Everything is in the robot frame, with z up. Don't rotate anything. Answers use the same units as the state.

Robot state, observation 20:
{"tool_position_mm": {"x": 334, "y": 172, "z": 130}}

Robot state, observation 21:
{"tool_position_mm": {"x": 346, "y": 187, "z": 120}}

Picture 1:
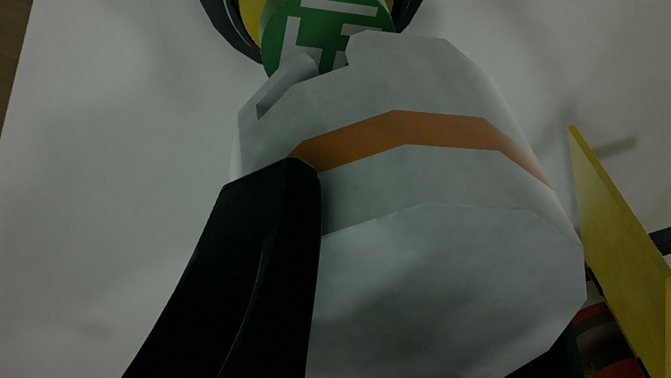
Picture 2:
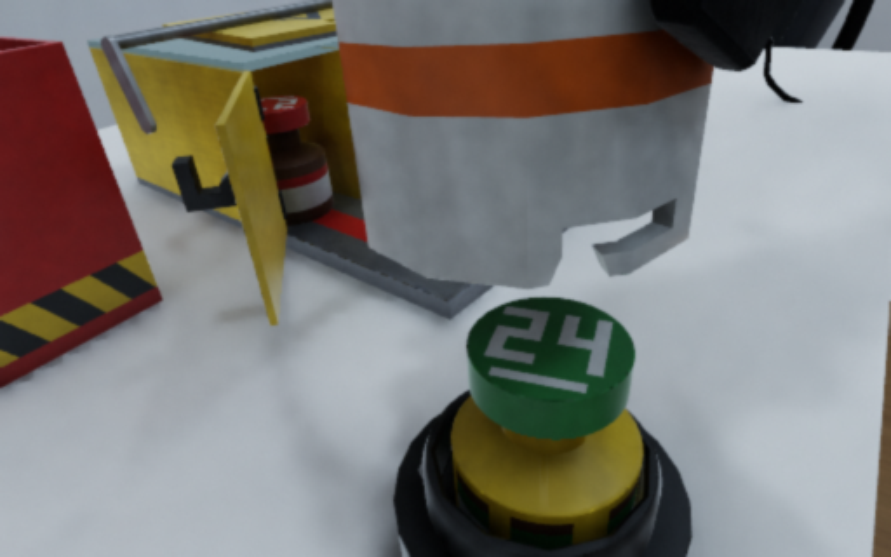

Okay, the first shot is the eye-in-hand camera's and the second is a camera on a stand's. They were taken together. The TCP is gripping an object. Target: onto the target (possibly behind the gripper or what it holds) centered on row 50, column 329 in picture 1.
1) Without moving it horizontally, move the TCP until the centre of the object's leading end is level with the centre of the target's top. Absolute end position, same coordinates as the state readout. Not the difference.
{"x": 346, "y": 187, "z": 97}
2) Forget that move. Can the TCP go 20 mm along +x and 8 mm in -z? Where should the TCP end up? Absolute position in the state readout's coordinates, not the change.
{"x": 366, "y": 187, "z": 112}
